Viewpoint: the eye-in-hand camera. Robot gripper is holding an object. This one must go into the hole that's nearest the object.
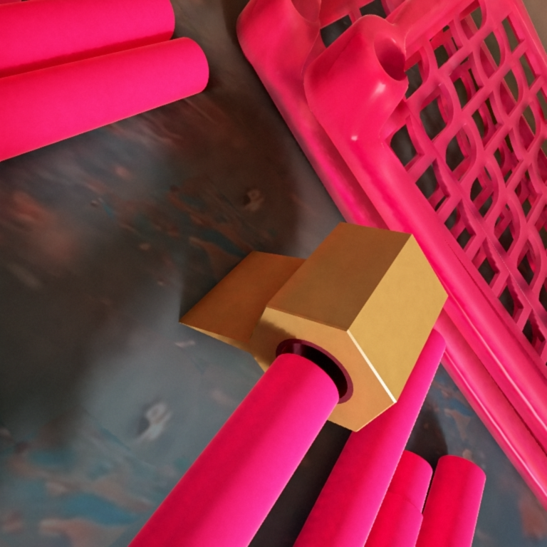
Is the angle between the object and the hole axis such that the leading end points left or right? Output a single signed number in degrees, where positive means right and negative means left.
0.8
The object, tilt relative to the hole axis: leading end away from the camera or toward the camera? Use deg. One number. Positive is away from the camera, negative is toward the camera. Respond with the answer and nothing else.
-3.1
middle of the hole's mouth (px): x=312, y=372
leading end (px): x=306, y=379
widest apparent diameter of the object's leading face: 75 px
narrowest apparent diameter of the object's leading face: 35 px
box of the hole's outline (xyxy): [280, 343, 347, 399]
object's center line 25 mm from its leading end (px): x=265, y=437
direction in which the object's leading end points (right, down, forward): [0.56, -0.59, 0.58]
